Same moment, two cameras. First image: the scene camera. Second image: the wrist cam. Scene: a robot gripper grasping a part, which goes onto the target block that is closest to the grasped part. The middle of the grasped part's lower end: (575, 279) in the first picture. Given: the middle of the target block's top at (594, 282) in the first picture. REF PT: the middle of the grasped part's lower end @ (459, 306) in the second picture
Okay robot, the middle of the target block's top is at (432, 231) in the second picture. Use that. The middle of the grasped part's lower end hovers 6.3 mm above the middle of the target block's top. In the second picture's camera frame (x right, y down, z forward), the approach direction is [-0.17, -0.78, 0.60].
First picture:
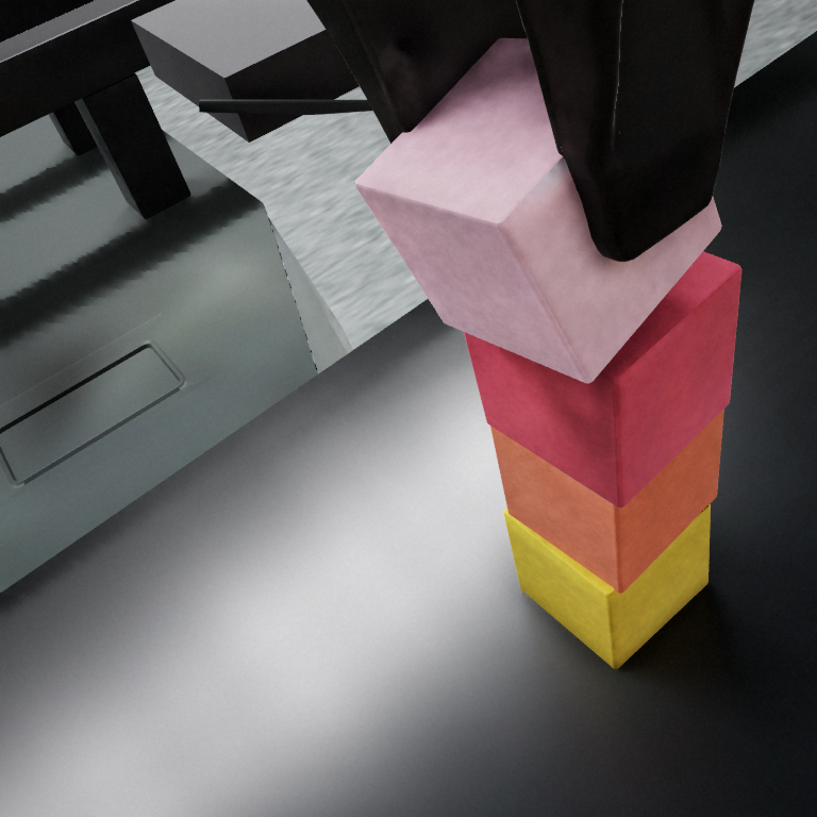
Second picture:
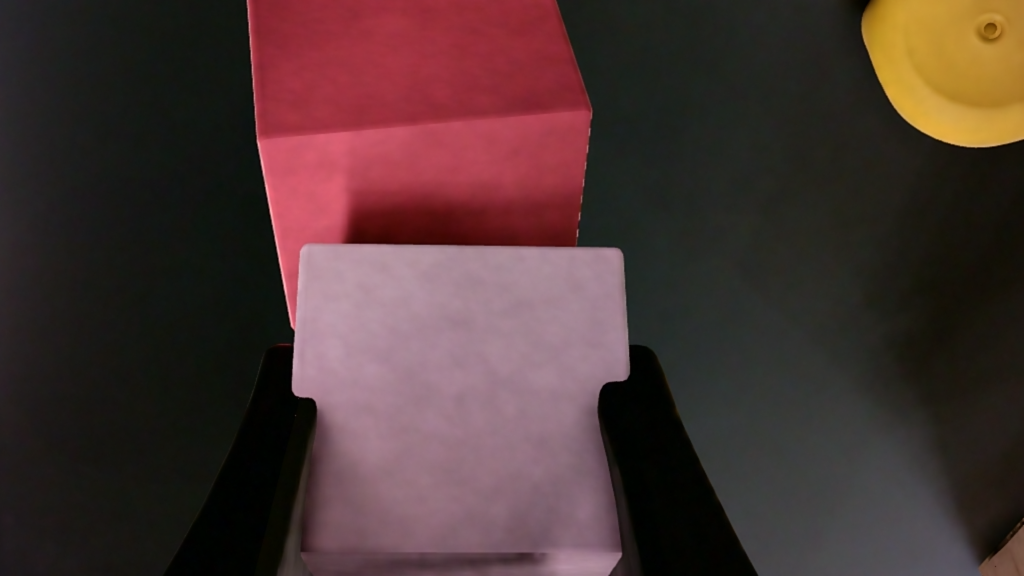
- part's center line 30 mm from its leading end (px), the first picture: (504, 137)
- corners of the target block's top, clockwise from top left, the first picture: (452, 299), (581, 203), (747, 264), (611, 383)
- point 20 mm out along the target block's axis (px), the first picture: (586, 185)
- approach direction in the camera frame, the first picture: [0.21, 0.69, 0.69]
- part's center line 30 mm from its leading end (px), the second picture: (458, 555)
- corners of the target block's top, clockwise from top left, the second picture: (254, 139), (597, 106), (572, 303), (291, 336)
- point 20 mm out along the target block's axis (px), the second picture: (456, 369)
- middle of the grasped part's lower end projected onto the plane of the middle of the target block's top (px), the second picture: (451, 266)
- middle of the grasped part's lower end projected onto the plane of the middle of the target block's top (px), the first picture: (578, 308)
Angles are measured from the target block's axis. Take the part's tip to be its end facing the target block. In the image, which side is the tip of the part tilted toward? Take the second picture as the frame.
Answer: Right
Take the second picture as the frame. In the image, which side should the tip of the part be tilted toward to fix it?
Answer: Left
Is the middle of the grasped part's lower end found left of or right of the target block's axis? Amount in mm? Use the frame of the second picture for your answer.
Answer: right, 1.6 mm
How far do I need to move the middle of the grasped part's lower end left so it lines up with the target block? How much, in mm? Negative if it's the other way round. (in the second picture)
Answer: 1.6
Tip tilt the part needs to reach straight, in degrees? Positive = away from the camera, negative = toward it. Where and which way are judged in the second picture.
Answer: +13°
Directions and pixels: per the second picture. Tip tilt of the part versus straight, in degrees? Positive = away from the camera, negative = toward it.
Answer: -13°
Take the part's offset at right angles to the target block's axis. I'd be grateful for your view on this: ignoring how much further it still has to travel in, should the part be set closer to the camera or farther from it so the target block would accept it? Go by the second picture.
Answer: closer
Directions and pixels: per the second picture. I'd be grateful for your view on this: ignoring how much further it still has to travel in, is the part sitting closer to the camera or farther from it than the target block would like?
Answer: farther
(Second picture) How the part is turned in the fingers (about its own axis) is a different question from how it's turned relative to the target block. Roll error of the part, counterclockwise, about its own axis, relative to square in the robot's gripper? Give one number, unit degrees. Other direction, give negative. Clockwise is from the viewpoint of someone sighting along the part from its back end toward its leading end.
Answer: -1
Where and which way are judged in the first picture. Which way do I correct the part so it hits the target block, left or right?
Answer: right
